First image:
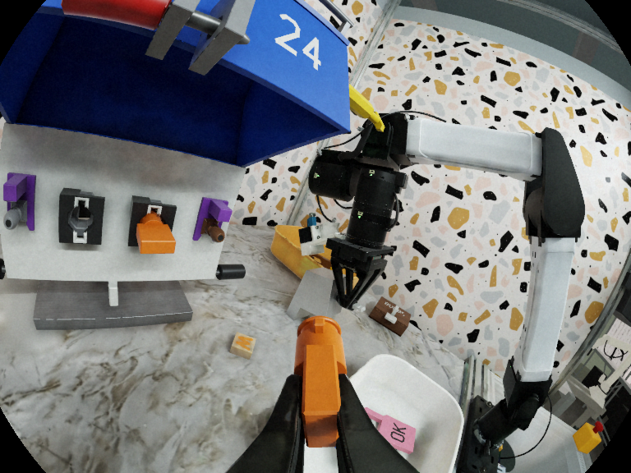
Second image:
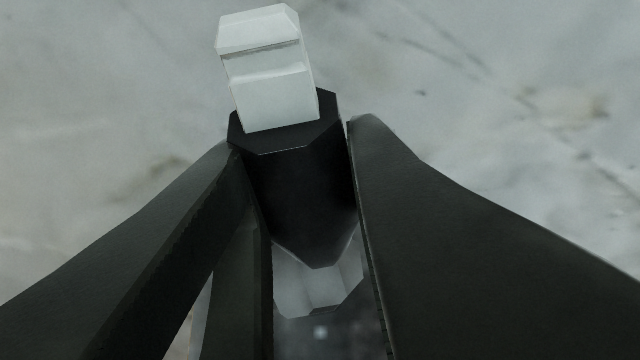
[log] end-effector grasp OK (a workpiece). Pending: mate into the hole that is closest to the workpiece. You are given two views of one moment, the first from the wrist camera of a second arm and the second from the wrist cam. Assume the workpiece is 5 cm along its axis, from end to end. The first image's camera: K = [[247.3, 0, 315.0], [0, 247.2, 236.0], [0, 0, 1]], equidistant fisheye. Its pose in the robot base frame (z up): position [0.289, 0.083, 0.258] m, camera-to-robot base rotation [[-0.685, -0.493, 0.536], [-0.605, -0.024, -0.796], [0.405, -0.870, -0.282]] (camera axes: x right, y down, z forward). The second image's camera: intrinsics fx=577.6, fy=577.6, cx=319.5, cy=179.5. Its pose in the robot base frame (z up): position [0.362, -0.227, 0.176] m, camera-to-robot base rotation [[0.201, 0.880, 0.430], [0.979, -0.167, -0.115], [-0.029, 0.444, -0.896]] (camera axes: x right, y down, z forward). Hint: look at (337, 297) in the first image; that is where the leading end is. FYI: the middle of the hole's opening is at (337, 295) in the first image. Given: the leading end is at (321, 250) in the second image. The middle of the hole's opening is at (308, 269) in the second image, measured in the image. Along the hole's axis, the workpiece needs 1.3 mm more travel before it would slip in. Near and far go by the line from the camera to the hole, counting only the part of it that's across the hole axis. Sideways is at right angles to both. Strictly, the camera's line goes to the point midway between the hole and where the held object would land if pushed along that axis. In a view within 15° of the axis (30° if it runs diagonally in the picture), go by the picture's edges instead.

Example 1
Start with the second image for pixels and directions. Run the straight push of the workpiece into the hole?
No. Swing the workpiece's back end 2.5° towards the camera, pivoting on its leading end. Shift the workpiece 0.37 cm left and 0.22 cm towards the camera. Then slide it straight in.
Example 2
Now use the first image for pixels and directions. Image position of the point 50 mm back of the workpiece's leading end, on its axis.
(364, 310)
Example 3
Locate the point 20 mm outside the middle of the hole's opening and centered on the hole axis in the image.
(348, 299)
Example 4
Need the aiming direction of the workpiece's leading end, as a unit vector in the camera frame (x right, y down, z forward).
[-0.76, -0.25, 0.59]
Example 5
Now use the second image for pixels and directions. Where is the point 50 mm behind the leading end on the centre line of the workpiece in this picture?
(251, 13)
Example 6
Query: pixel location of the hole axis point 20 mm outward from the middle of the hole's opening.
(282, 198)
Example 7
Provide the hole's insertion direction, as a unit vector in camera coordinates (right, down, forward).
[0.20, 0.71, 0.68]
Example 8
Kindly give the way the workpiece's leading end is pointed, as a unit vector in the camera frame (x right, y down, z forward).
[0.20, 0.74, 0.65]
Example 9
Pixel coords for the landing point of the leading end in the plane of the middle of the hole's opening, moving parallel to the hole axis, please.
(323, 254)
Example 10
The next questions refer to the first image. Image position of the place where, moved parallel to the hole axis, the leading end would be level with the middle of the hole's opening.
(336, 297)
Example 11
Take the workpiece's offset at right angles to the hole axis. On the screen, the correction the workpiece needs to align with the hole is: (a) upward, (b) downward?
(a) upward
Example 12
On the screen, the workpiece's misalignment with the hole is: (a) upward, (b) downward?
(b) downward
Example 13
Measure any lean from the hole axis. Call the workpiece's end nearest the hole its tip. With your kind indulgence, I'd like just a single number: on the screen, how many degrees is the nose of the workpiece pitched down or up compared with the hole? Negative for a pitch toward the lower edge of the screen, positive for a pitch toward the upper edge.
+2.6°
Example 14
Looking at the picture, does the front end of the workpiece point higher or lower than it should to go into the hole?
higher
